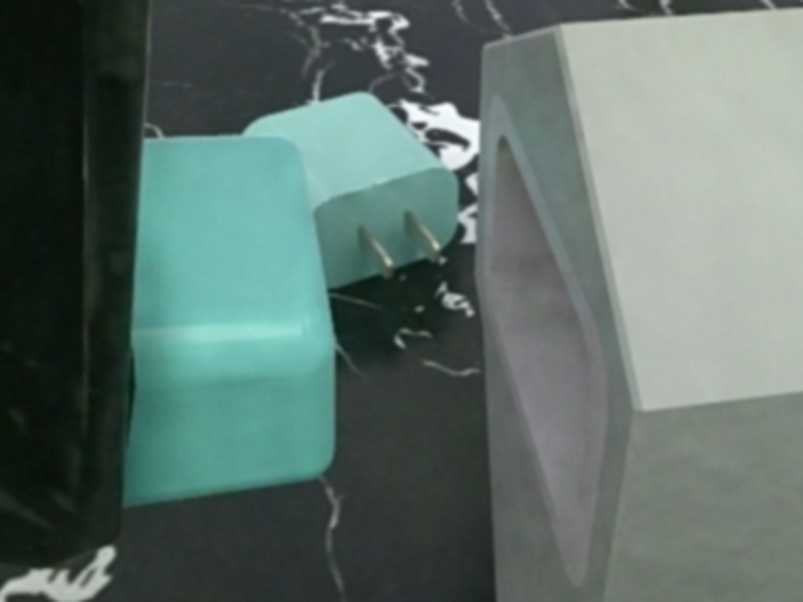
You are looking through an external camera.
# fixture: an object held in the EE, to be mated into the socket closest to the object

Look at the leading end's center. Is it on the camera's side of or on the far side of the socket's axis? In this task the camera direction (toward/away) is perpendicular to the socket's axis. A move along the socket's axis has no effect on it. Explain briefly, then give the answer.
Leading end at (317, 296), socket at (531, 323)
Gap along the axis ≈ 25.1 mm
Pushed straight in, it lands at (519, 275)
Its miss has a component of 7.3 px away from the camera
Scale that way ≈ 1.68 px/mm
Offset = 7.3 / 1.68 = 4.3 mm
Answer: Far side
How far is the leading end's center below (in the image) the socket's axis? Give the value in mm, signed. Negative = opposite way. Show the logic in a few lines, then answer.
Leading end at (317, 296), socket at (531, 323)
Gap along the axis ≈ 25.1 mm
Pushed straight in, it lands at (519, 275)
Its miss has a component of 48.6 px up in the image
Scale that way ≈ 8.15 px/mm
Offset = 48.6 / 8.15 = 6.0 mm
Answer: -6.0
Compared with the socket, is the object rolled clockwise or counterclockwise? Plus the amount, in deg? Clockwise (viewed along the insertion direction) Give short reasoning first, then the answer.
Across its leading end, its midline runs from (316, 217) to (318, 367)
Matched to the socket, that would run from (316, 214) to (318, 370)
So it's rolled about 2° clockwise
Answer: 2° clockwise
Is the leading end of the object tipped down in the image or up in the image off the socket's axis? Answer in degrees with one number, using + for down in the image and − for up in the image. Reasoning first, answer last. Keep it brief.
Leading end at (317, 296)
20 mm back along its center line: (147, 311)
If it were straight, that would be at (148, 314)
The difference has a component of 2.6 px up in the image
At about 8.47 px/mm, that's 2.6 / 8.47 = 0.3 mm
Its rear end leans asin(0.3 / 20) = 1° that way, so its leading end points down in the image
Answer: 1
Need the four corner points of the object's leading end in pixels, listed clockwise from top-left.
(299, 123), (338, 334), (337, 487), (302, 269)
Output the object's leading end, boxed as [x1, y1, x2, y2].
[299, 123, 338, 487]
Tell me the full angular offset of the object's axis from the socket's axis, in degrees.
3
